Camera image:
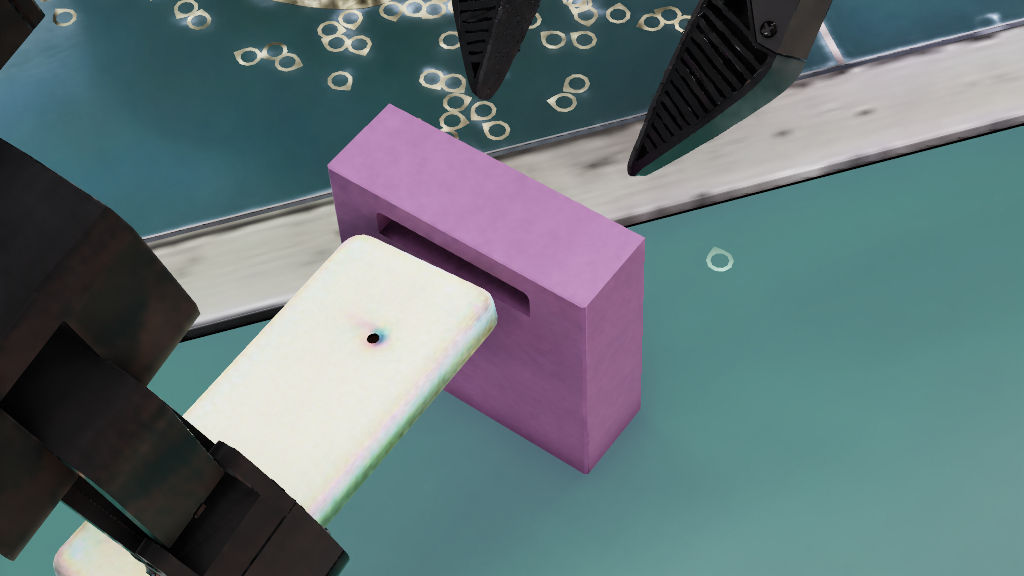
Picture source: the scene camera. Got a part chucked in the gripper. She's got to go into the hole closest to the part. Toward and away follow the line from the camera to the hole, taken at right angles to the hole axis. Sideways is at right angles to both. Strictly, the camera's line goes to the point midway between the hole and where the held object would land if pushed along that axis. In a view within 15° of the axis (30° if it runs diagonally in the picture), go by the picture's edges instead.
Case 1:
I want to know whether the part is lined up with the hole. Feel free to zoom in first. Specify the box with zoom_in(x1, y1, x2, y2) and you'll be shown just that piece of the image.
zoom_in(240, 60, 630, 450)
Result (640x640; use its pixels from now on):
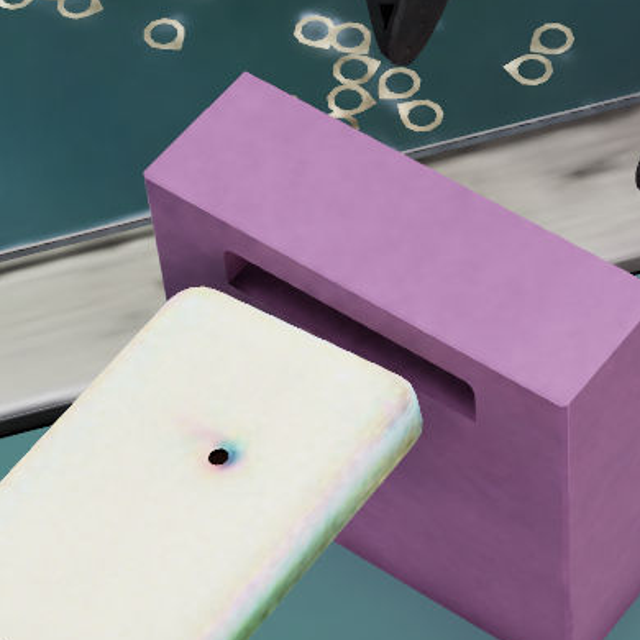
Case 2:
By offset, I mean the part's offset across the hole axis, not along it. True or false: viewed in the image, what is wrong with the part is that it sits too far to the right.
False
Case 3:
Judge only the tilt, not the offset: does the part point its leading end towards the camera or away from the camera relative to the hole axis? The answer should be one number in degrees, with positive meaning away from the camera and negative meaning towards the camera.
-1
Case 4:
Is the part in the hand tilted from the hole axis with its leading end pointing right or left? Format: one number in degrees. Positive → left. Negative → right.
1
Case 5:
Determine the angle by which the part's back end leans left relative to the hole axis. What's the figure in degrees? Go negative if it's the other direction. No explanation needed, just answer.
-1
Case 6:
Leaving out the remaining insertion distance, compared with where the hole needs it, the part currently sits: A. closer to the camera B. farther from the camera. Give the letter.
A
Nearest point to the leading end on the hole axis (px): (314, 370)
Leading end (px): (310, 343)
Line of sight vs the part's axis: 65°
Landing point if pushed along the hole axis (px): (344, 306)
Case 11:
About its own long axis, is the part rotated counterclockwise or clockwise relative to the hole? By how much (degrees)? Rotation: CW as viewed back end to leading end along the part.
Counterclockwise, 7°
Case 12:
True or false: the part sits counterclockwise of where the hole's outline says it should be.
True.
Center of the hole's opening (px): (347, 333)
